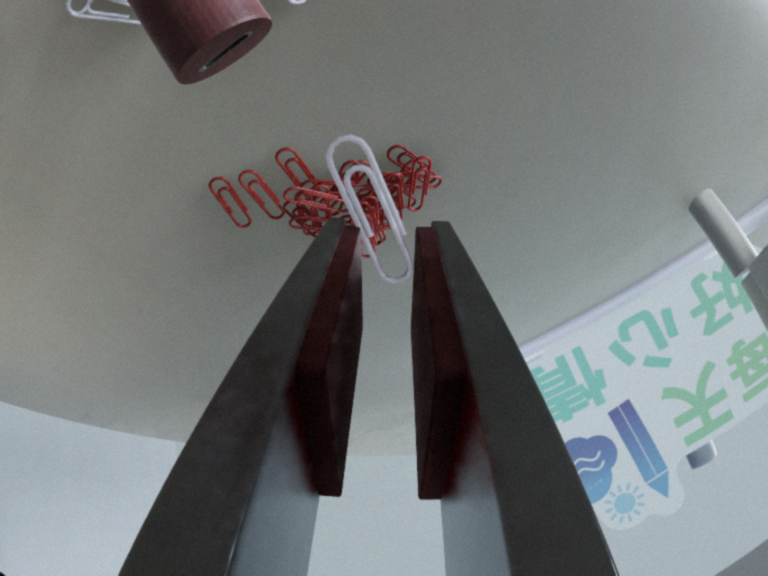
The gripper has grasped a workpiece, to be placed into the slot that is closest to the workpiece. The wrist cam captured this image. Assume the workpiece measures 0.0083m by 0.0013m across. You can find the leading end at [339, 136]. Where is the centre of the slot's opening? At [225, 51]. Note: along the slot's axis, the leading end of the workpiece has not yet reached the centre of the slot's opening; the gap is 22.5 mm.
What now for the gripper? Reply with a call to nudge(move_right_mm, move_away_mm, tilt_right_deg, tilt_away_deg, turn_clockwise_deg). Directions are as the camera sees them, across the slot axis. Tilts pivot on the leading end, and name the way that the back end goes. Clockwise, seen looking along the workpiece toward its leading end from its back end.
nudge(-8.0, -4.9, 7, -1, 0)
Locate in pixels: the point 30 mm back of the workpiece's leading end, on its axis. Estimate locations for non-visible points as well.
[404, 280]
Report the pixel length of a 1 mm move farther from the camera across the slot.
1.9
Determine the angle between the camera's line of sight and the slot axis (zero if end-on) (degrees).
72°
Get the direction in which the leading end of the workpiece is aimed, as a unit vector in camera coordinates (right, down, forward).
[-0.39, -0.82, -0.42]
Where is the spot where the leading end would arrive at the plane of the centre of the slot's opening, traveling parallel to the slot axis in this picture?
[271, 31]
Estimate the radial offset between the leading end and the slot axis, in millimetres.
9.4 mm
